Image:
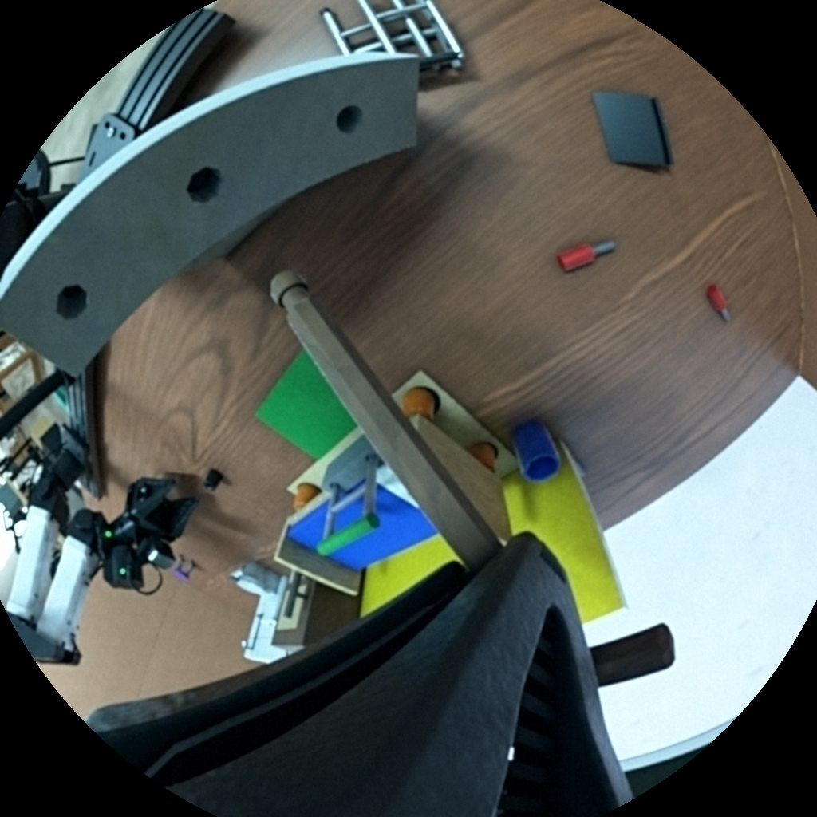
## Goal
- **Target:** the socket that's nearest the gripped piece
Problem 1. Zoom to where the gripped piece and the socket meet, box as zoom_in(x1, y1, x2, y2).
zoom_in(150, 130, 410, 390)
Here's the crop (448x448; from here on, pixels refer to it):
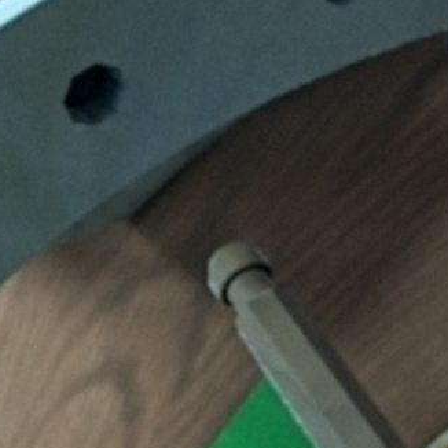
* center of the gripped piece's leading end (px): [228, 258]
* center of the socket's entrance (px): [95, 94]
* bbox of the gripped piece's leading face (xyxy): [205, 237, 251, 277]
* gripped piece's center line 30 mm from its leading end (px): [344, 424]
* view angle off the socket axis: 21 degrees
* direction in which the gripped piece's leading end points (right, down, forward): [-0.60, -0.79, 0.14]
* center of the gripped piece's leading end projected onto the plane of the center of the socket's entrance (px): [96, 123]

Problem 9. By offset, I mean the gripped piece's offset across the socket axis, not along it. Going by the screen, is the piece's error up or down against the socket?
The error is down on the screen.

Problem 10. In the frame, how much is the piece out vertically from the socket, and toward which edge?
6.3 mm, toward the bottom edge

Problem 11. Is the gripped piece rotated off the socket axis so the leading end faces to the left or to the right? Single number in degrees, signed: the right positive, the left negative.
+6

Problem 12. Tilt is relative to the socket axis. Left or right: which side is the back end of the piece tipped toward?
Left

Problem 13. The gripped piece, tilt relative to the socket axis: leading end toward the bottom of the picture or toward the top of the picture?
up
